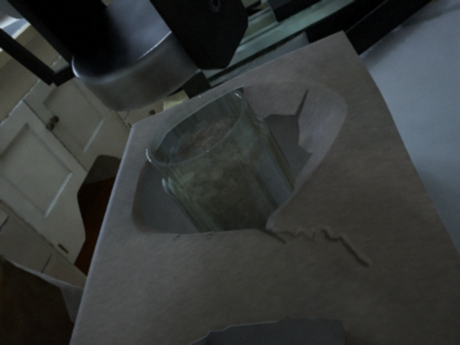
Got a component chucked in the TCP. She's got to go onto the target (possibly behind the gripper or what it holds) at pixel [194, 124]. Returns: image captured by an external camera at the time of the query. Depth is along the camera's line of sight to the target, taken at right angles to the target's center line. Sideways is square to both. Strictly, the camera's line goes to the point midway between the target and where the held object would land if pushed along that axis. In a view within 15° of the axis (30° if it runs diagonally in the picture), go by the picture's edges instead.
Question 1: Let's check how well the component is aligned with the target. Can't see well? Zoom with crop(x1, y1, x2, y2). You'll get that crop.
crop(10, 0, 290, 280)
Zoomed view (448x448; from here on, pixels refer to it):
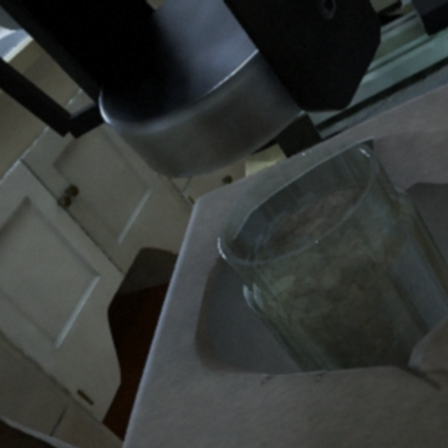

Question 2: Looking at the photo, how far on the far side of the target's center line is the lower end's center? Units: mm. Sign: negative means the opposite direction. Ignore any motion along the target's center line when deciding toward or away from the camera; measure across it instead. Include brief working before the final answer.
Lower end at [236, 87], target at [295, 199]
Gap along the axis ≈ 26.0 mm
Pushed straight on, it lands at [303, 190]
Its miss has a component of 3.2 px away from the camera
Scale that way ≈ 2.21 px/mm
Offset = 3.2 / 2.21 = 1.4 mm
So: 1.4

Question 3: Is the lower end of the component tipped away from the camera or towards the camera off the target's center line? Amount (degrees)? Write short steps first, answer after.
Lower end at [236, 87]
10 mm back along its center line: [204, 47]
If it were straight, that would be at [206, 41]
The difference has a component of 2.4 px towards the camera
At about 1.42 px/mm, that's 2.4 / 1.42 = 1.7 mm
Its tail end leans asin(1.7 / 10) = 10° that way, so its lower end points away from the camera
So: Away, 10°

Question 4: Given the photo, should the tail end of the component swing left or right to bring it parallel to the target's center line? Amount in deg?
Right, 5°
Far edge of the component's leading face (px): [206, 46]
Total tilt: 11°
